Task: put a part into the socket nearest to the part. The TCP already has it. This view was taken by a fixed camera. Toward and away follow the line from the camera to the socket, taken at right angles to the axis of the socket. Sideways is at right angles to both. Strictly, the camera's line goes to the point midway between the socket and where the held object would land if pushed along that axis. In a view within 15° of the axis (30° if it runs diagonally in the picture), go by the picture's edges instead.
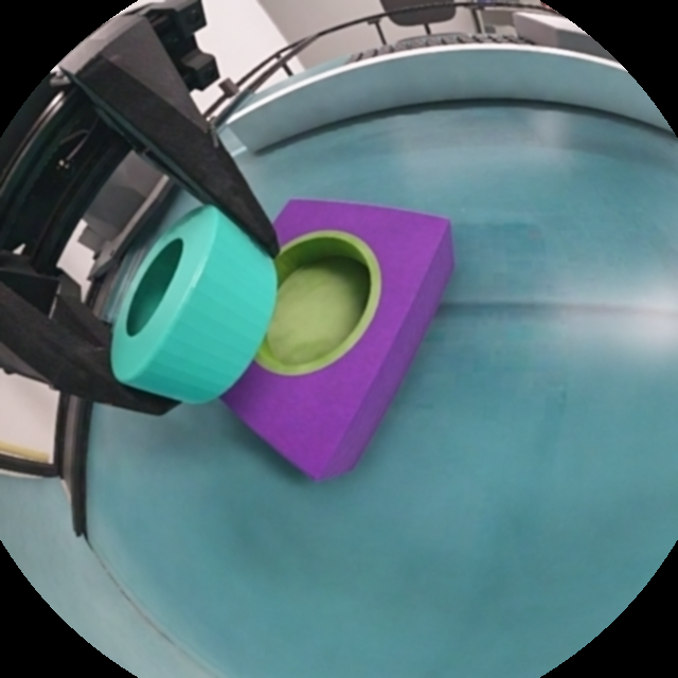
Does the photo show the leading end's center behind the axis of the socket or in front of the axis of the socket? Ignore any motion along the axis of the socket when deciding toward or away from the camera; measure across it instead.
behind

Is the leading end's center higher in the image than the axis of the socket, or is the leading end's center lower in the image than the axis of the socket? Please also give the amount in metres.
lower, 0.0195 m

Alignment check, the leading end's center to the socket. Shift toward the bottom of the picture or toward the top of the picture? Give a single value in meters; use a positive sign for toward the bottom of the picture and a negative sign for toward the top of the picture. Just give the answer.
-0.0195

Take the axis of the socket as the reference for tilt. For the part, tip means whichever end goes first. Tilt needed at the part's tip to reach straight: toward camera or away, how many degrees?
Away, 4°

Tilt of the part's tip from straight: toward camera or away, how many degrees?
Toward, 4°
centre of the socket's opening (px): (301, 294)
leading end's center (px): (212, 319)
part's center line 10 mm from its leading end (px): (181, 302)
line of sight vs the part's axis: 59°
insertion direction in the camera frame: [0.40, 0.32, 0.86]
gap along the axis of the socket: 0.0210 m
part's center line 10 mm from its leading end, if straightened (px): (182, 303)
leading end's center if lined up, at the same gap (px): (259, 257)
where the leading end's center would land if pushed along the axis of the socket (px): (262, 345)
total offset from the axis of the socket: 0.0196 m
